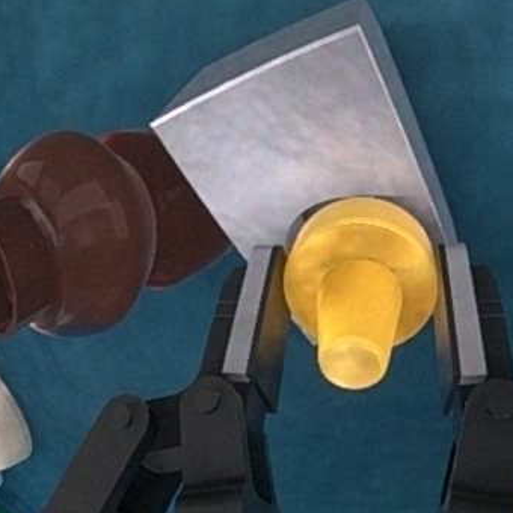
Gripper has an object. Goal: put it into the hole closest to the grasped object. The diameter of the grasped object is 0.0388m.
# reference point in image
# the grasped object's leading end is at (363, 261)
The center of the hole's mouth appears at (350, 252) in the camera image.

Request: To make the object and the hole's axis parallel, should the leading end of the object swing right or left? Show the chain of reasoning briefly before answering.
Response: Leading end at (363, 261)
30 mm back along its center line: (356, 323)
If it were straight, that would be at (361, 348)
The difference has a component of 5.7 px left
At about 4.42 px/mm, that's 5.7 / 4.42 = 1.3 mm
Its rear end leans asin(1.3 / 30) = 2° that way, so its leading end points right
=> Left
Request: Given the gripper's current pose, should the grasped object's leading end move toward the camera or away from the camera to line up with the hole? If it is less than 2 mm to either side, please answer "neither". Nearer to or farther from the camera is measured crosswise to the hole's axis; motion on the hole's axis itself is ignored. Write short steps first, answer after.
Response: Leading end at (363, 261), hole at (350, 252)
Gap along the axis ≈ 8.0 mm
Pushed straight in, it lands at (363, 242)
Its miss has a component of 9.9 px toward the camera
Scale that way ≈ 2.56 px/mm
Offset = 9.9 / 2.56 = 3.9 mm
=> Away
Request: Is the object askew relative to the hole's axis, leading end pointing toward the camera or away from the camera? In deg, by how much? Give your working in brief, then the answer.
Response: If it were straight, the object would be seen about 42° from end-on
It's seen about 28° from end-on
Its rear end leans 42 - 28 = 14° toward the camera, so its leading end points away from the camera
=> 14° away
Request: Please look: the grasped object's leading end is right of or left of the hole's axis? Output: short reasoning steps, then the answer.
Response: Leading end at (363, 261), hole at (350, 252)
Gap along the axis ≈ 8.0 mm
Pushed straight in, it lands at (363, 242)
Its miss has a component of 12.4 px right
Scale that way ≈ 3.38 px/mm
Offset = 12.4 / 3.38 = 3.7 mm
=> Right
